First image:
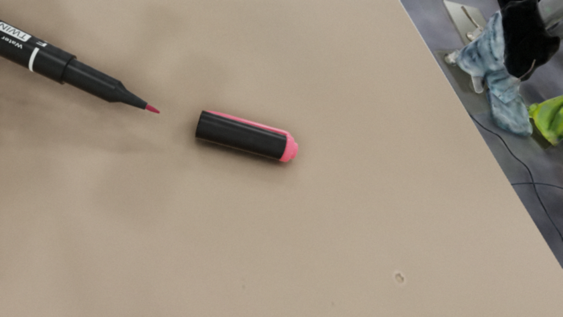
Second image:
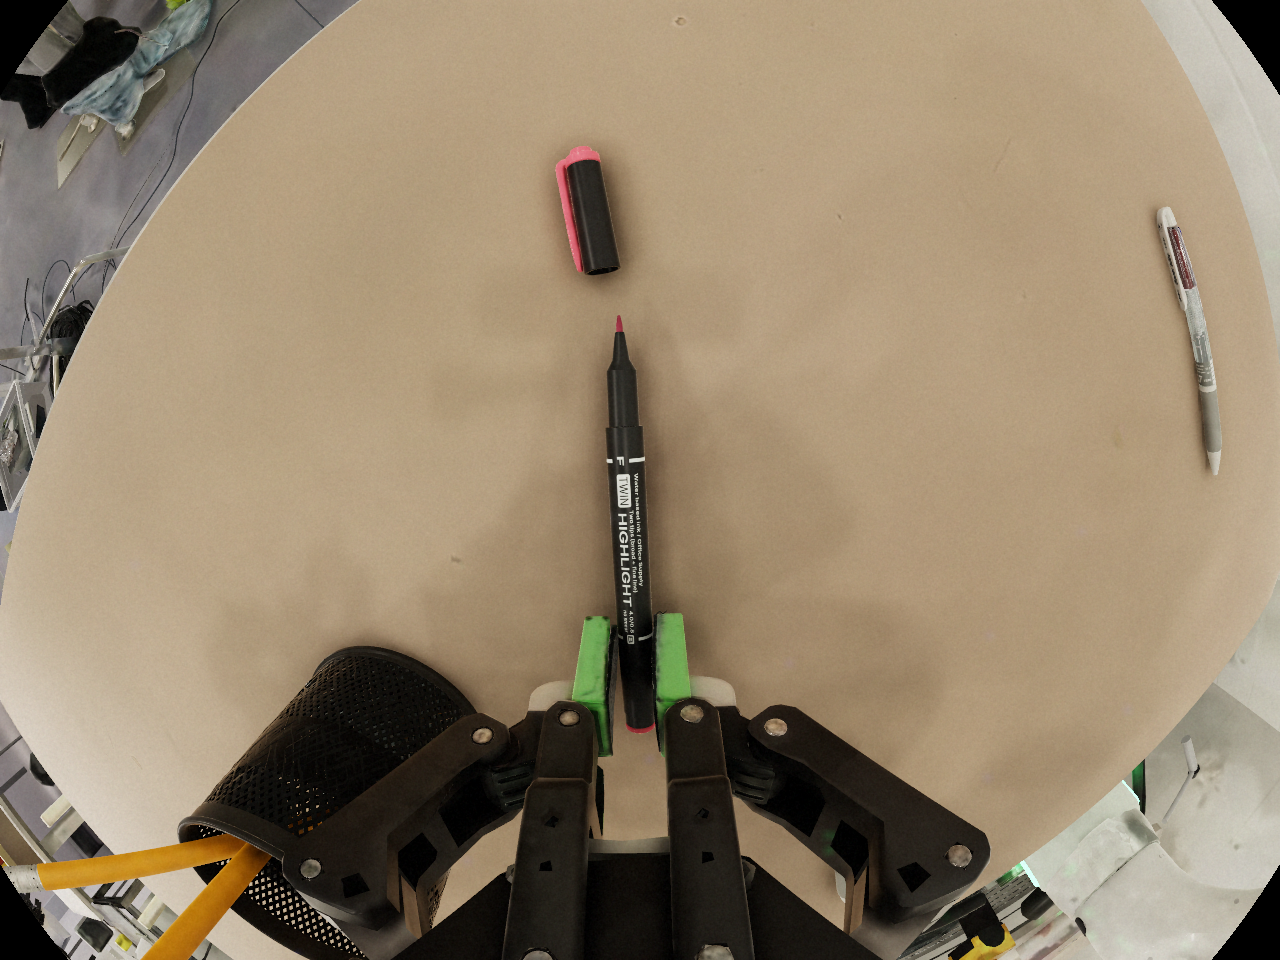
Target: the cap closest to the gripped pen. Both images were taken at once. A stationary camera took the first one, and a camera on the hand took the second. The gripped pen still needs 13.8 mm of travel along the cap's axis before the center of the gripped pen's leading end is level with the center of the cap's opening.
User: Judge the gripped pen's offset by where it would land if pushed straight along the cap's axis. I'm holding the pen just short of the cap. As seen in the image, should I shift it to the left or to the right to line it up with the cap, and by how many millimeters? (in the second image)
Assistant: To the left, 2.2 mm
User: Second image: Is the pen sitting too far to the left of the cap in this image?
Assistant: No
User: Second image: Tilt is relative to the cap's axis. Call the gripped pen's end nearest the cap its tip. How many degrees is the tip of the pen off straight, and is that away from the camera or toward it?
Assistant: 6°, away from the camera
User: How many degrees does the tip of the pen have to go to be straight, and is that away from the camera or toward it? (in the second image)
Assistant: 6°, toward the camera
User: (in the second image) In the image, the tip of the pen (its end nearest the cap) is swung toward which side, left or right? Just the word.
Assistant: right
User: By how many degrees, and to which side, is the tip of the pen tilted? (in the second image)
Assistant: 8° to the right
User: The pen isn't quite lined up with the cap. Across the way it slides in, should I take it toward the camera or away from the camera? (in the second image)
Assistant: away
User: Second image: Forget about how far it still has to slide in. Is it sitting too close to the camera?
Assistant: Yes
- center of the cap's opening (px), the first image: [198, 123]
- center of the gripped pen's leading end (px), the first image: [159, 112]
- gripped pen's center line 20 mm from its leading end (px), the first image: [102, 86]
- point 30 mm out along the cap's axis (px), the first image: [113, 99]
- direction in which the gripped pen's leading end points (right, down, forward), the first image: [0.87, 0.41, 0.28]
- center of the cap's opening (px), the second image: [602, 270]
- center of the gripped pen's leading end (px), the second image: [618, 314]
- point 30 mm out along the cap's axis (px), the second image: [621, 373]
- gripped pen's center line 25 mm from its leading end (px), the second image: [623, 404]
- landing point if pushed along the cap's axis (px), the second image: [610, 267]
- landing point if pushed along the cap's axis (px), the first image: [198, 123]
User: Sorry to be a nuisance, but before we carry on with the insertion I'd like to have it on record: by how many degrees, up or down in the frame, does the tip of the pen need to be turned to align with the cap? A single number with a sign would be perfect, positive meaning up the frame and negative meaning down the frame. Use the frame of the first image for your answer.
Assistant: +10°
